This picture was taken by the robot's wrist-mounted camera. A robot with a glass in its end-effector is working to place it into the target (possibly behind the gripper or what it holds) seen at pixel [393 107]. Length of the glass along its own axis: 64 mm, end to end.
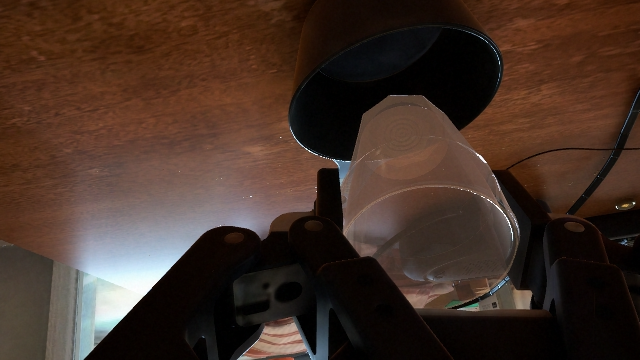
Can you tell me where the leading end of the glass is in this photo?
(401, 132)

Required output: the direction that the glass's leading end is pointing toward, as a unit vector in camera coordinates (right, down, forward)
[0.02, -0.60, 0.80]

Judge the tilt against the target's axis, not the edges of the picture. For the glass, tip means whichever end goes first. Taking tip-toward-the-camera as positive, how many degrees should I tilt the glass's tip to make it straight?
30.1 degrees

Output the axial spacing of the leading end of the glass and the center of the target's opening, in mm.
12 mm

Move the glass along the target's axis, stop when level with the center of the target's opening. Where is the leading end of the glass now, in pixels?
(396, 105)

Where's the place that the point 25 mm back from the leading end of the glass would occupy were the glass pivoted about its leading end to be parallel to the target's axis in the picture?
(414, 193)
